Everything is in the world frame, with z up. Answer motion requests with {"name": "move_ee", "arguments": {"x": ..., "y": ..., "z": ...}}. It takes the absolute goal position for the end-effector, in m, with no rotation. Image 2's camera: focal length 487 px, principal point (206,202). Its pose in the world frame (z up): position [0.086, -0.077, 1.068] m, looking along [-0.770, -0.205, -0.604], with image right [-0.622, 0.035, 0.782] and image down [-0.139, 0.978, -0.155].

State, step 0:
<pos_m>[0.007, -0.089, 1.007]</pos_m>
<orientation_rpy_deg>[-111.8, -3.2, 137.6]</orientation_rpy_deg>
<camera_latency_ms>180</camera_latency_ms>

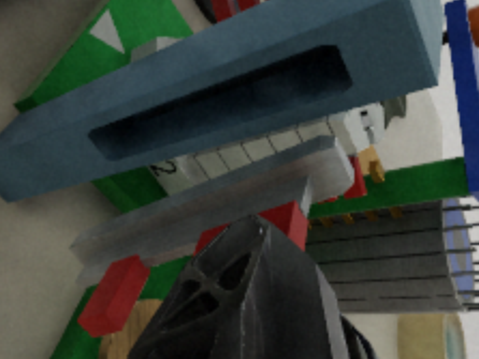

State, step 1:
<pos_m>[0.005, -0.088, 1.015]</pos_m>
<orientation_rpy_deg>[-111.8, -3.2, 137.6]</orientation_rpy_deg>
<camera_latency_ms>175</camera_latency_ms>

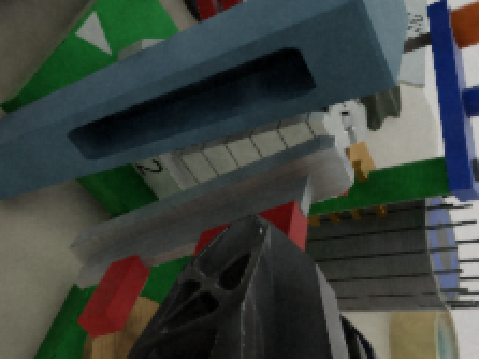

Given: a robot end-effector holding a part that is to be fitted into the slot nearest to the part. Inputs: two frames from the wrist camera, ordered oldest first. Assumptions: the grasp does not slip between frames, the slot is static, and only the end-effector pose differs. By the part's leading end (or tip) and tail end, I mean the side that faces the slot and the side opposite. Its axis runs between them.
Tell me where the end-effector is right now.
[0.005, -0.088, 1.015]
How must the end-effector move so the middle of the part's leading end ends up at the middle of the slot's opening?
{"name": "move_ee", "arguments": {"x": 0.008, "y": -0.114, "z": 1.009}}
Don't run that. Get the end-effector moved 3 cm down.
{"name": "move_ee", "arguments": {"x": 0.005, "y": -0.088, "z": 0.985}}
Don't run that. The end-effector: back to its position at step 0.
{"name": "move_ee", "arguments": {"x": 0.007, "y": -0.089, "z": 1.007}}
